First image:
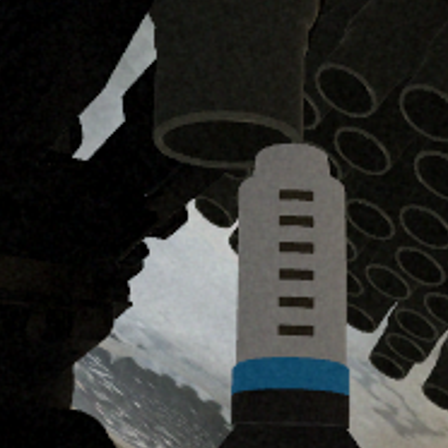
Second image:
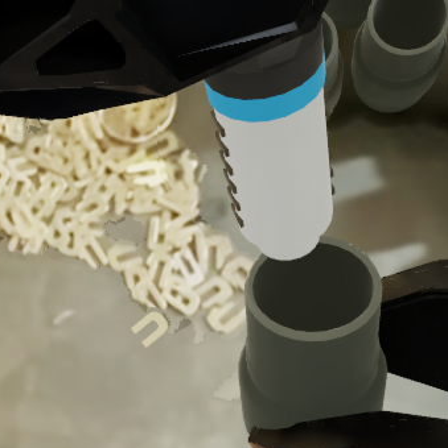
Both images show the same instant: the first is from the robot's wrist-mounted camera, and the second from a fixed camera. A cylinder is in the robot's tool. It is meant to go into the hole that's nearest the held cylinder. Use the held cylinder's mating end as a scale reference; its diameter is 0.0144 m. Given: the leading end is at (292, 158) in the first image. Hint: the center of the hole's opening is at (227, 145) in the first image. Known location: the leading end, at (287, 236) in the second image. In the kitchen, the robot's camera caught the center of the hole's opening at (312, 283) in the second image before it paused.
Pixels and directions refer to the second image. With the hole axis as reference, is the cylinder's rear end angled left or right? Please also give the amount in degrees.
4 deg left
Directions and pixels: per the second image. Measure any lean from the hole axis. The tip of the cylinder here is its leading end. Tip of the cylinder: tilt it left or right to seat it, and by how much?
Left by 4°
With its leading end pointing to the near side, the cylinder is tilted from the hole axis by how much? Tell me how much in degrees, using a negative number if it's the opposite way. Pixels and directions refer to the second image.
-1
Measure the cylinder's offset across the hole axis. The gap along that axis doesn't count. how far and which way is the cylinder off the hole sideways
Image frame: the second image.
3.5 mm left
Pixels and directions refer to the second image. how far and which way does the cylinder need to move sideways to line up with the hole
3.5 mm right
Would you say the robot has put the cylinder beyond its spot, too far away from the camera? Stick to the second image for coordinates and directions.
Yes
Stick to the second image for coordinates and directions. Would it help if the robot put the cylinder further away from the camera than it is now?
No
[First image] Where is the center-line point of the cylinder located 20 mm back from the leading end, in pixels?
(292, 293)
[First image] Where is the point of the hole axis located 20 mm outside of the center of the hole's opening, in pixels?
(223, 280)
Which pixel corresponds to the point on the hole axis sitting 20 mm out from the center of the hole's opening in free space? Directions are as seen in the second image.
(310, 189)
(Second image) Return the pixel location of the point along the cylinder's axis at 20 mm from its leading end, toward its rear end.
(274, 142)
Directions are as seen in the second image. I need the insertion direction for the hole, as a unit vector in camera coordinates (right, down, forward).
[0.17, 0.61, 0.78]
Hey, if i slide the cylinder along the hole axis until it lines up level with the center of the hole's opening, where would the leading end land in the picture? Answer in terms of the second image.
(288, 244)
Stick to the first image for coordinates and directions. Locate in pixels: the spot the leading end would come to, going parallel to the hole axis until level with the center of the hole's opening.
(292, 146)
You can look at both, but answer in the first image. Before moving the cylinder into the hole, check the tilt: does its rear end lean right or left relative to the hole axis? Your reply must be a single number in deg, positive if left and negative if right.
-1
